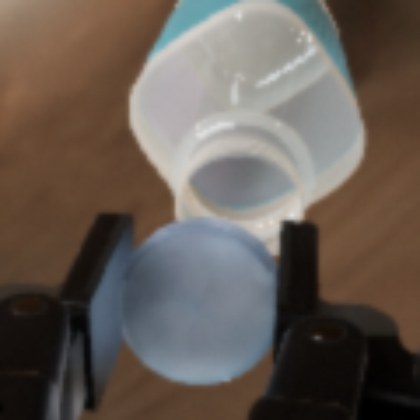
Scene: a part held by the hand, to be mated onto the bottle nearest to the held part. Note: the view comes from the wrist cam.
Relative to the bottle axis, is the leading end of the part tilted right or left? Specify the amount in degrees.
Right, 3 deg
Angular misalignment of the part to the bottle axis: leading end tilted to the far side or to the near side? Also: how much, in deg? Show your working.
Leading end at [204, 293]
10 mm back along its center line: [200, 301]
If it were straight, that would be at [200, 320]
The difference has a component of 16.4 px to the near side
At about 4.34 px/mm, that's 16.4 / 4.34 = 3.8 mm
Its rear end leans asin(3.8 / 10) = 22° that way, so its leading end points to the far side
So: Far side, 22 deg
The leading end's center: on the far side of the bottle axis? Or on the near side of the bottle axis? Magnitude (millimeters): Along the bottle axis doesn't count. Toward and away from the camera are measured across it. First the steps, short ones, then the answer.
Leading end at [204, 293], bottle at [239, 210]
Gap along the axis ≈ 13.6 mm
Pushed straight on, it lands at [209, 259]
Its miss has a component of 52.3 px to the far side
Scale that way ≈ 4.14 px/mm
Offset = 52.3 / 4.14 = 12.6 mm
So: Far side, 12.6 mm
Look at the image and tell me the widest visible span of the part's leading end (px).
157 px
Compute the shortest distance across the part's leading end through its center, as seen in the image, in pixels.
149 px
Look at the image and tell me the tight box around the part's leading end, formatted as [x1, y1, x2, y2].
[127, 216, 283, 367]
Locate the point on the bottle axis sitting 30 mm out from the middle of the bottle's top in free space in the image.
[232, 286]
